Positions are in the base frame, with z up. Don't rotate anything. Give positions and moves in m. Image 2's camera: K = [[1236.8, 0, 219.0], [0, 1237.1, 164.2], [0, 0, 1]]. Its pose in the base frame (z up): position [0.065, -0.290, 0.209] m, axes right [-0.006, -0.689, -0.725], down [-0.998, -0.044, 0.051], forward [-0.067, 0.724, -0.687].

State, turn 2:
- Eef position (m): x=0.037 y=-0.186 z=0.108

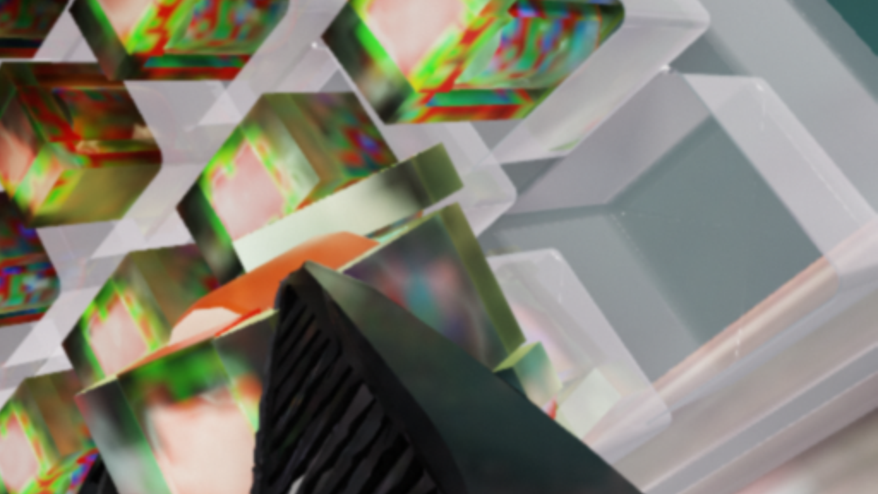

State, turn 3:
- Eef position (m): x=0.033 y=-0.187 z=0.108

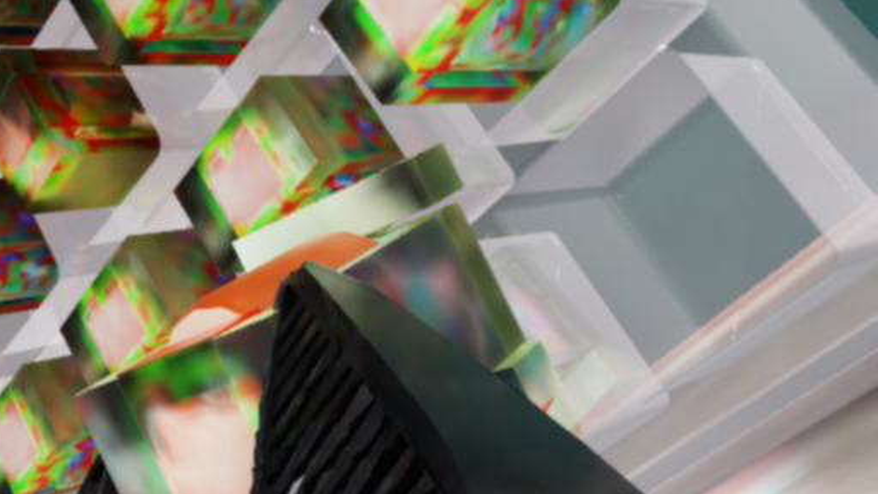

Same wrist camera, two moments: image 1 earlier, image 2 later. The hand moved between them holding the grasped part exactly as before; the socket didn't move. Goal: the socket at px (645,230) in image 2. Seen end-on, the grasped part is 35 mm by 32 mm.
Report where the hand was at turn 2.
x=0.037 y=-0.186 z=0.108
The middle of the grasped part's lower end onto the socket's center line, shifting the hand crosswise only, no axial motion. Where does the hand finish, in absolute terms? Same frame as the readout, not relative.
x=0.040 y=-0.204 z=0.108
